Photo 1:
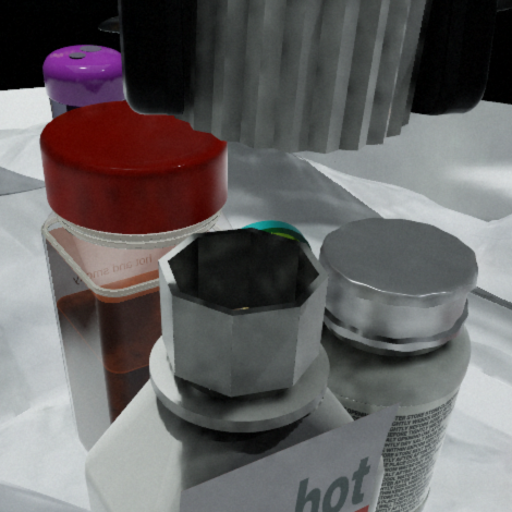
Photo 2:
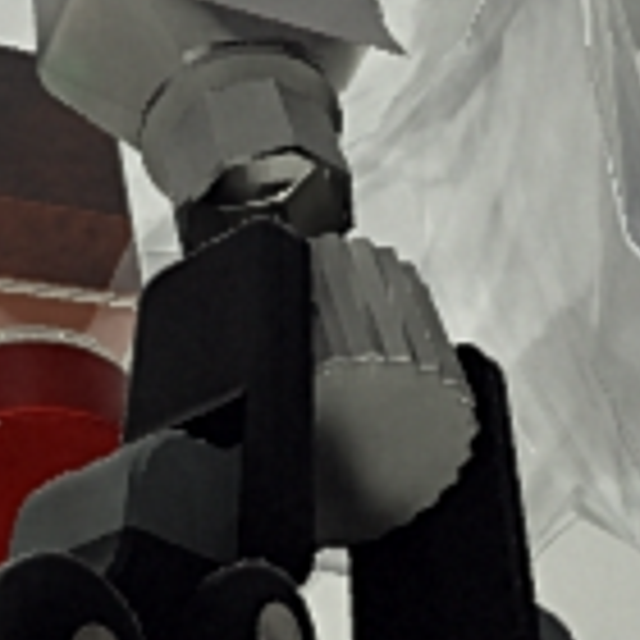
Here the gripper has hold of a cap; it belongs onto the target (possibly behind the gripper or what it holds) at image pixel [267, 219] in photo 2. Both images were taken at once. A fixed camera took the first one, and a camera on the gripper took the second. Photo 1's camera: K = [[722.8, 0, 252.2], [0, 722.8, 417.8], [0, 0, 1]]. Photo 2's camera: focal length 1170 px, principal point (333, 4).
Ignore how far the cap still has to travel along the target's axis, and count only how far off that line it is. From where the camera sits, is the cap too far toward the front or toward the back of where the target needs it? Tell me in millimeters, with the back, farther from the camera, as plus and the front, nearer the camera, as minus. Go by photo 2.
-5 mm
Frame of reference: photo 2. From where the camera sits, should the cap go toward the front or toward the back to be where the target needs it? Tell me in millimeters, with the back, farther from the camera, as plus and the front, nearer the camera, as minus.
+5 mm
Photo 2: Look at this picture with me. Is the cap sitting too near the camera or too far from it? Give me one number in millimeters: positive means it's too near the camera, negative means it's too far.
+5 mm
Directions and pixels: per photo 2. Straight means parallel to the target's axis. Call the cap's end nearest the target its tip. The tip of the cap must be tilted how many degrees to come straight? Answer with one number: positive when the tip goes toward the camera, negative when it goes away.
+2°
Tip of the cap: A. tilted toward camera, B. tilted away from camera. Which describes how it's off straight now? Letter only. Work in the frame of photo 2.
B
